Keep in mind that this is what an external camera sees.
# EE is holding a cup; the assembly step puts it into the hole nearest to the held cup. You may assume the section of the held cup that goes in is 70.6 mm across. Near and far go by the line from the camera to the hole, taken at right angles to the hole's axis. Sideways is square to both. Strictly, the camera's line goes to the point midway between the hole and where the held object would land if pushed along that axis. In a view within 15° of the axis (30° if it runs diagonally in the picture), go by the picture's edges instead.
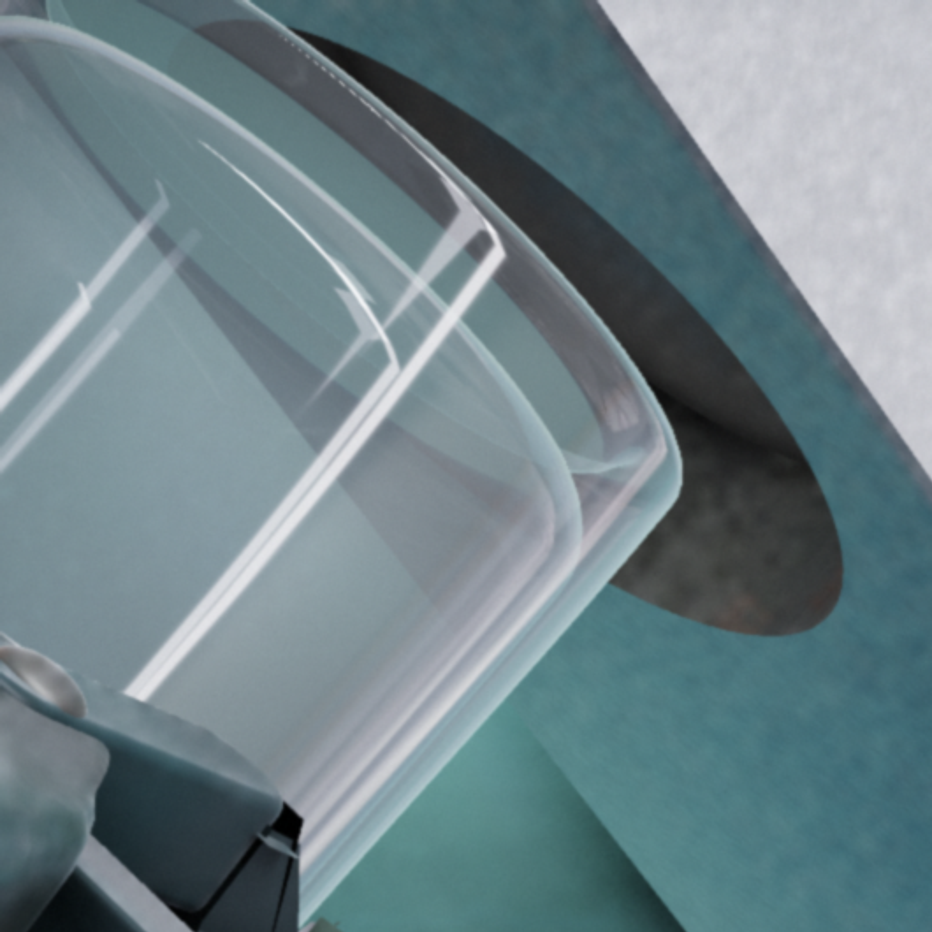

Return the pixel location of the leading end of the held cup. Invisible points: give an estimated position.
(348, 205)

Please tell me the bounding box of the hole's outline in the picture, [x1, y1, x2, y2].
[166, 20, 842, 635]

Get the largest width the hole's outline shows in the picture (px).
866

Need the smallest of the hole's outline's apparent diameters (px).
295

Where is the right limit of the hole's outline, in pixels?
(820, 623)

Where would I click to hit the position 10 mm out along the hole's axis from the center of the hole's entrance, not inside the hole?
(424, 421)

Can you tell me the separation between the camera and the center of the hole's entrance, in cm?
53.3 cm

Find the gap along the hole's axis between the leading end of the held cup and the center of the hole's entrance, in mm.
6.6

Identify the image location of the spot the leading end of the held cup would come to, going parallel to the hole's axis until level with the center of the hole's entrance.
(400, 147)

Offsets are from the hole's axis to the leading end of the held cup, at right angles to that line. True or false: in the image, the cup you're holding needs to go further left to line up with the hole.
False

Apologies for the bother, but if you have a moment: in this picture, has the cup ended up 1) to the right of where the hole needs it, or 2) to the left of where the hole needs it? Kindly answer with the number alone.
2

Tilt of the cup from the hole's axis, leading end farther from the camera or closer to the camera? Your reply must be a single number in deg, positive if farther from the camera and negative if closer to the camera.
-7

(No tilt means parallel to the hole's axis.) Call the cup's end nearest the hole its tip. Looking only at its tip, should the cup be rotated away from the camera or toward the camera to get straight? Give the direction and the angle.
Away from the camera, 7°

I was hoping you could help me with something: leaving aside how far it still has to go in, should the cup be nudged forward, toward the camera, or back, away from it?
back

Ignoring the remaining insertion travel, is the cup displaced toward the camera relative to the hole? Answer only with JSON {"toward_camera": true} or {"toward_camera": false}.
{"toward_camera": true}
